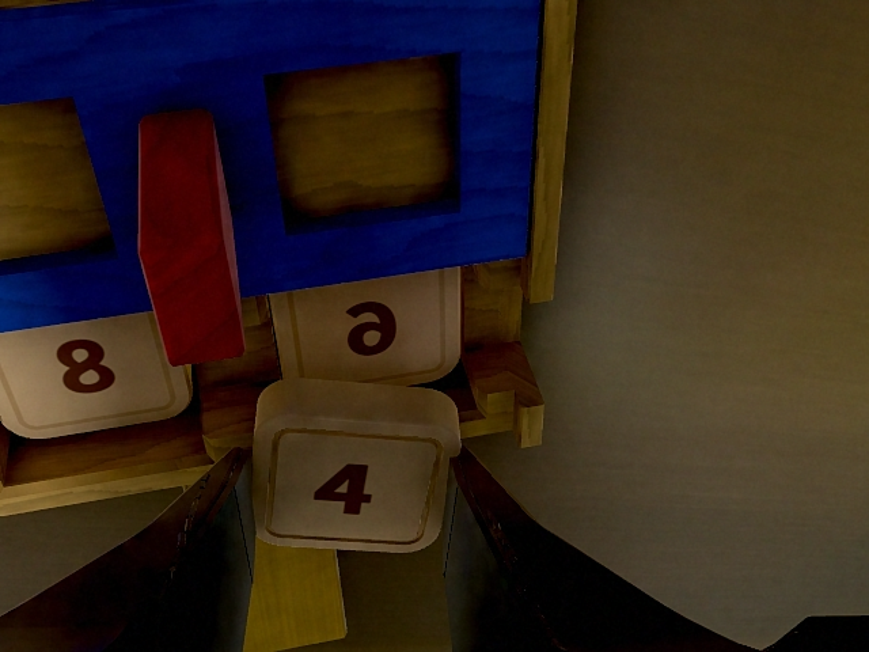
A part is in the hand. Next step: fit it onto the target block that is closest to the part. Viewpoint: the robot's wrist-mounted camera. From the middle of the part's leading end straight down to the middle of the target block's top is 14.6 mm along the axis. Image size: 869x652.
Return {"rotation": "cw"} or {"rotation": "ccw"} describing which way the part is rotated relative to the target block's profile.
{"rotation": "cw"}
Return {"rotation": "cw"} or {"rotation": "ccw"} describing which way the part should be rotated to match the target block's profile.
{"rotation": "ccw"}
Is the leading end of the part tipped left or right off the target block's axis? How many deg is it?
Right, 8°
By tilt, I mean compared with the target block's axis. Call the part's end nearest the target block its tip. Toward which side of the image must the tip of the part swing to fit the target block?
Left
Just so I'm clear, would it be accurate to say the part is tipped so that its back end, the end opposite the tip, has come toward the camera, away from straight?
Yes
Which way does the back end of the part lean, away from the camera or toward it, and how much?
Toward the camera, 3 degrees.
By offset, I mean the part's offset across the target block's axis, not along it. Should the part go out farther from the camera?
No
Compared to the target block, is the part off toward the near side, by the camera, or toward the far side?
Toward the far side, 9.2 mm.
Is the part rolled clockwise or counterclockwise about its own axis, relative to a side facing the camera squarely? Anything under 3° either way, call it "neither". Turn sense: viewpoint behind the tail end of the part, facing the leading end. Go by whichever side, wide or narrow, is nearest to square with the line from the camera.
Clockwise
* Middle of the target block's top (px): (370,328)
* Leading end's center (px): (352,450)
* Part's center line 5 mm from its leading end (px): (351,476)
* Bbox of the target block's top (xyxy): [263, 240, 462, 408]
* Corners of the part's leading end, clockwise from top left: (259,372), (463,388), (431,517), (250,506)
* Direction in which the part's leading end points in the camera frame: [-0.05, -0.65, 0.76]
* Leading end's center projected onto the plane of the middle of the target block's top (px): (338,379)
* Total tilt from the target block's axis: 9°
